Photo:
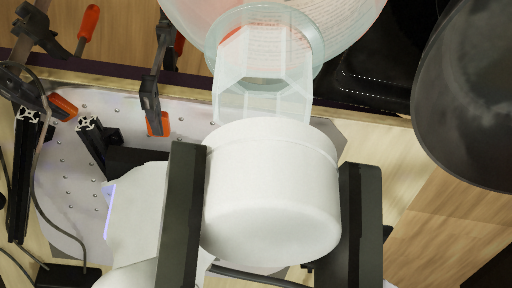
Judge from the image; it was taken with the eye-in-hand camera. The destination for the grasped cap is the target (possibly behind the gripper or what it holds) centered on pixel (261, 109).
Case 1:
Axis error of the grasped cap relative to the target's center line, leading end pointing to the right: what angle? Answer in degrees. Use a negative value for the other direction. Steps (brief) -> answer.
Leading end at (267, 158)
20 mm back along its center line: (265, 239)
If it were straight, that would be at (264, 235)
The difference has a component of 1.0 px to the right
At about 4.92 px/mm, that's 1.0 / 4.92 = 0.2 mm
Its rear end leans asin(0.2 / 20) = 1° that way, so its leading end points to the left
So: -1

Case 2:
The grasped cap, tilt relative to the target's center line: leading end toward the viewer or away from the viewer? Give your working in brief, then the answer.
If it were straight, the grasped cap would be seen about 52° from end-on
It's seen about 56° from end-on
Its rear end leans 56 - 52 = 4° away from the viewer, so its leading end points toward the viewer
So: Toward
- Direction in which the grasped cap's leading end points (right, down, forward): [0.03, -0.81, 0.58]
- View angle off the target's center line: 47 degrees

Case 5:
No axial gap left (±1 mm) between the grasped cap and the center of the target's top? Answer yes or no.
No
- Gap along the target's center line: 14.9 mm
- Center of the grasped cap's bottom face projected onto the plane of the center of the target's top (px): (269, 110)
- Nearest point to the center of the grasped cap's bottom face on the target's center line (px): (259, 157)
